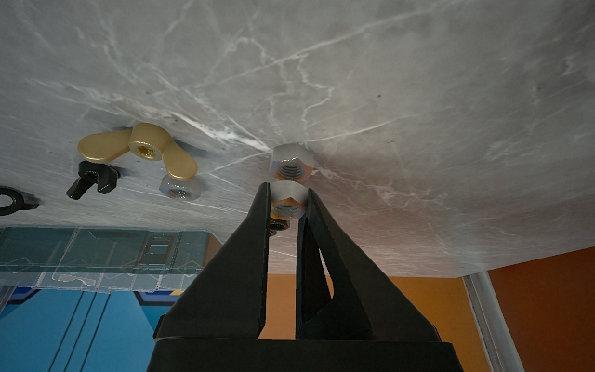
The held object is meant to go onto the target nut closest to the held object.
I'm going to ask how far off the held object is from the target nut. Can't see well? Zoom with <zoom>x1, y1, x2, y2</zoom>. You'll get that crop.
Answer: <zoom>230, 130, 330, 230</zoom>
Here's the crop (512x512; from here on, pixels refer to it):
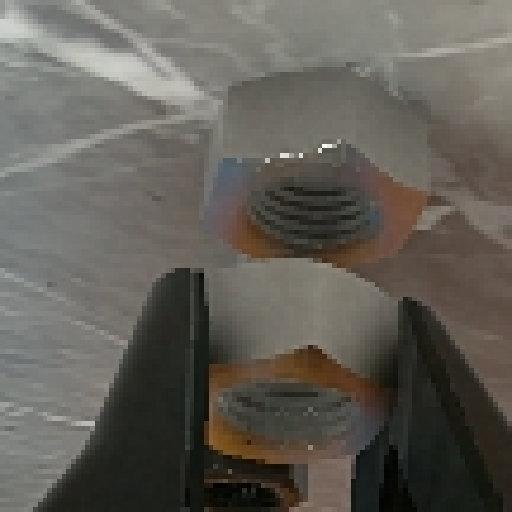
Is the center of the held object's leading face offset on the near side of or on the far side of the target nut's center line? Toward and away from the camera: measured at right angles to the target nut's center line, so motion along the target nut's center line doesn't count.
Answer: Far side
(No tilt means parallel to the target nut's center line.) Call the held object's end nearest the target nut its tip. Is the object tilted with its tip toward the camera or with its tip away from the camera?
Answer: It's tilted 3.9° with its tip away from the camera.
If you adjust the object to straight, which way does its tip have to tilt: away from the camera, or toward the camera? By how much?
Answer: Toward the camera, 3.9 degrees
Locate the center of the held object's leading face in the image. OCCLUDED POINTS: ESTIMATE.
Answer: (289,317)
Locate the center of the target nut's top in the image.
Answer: (312,219)
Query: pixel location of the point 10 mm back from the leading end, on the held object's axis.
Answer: (285,399)
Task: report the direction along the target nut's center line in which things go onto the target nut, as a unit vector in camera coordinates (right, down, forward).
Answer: [0.01, -0.87, 0.49]
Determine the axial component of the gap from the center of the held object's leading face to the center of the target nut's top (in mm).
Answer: 11.1
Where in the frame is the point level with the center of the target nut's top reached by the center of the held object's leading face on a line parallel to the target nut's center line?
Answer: (293,230)
